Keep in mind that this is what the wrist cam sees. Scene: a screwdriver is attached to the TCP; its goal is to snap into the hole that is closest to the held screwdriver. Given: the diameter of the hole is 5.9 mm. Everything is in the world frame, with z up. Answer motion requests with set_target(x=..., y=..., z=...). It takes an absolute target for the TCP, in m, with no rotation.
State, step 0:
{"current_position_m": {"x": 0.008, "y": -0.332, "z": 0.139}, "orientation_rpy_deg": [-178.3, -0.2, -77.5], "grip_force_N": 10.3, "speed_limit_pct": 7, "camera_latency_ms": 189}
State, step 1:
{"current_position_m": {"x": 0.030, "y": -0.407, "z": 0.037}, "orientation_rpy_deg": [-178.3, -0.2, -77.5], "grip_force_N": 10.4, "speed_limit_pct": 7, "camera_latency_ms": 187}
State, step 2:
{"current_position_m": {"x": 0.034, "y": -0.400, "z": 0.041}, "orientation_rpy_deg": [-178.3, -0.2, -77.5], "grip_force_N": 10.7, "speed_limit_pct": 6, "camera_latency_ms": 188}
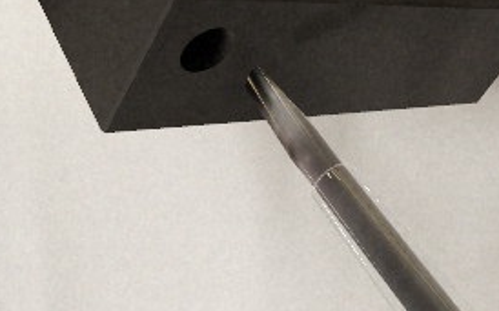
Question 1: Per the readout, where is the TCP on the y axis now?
-0.400
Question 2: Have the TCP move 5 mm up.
set_target(x=0.034, y=-0.400, z=0.046)
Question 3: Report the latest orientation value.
[-178.3, -0.2, -77.5]
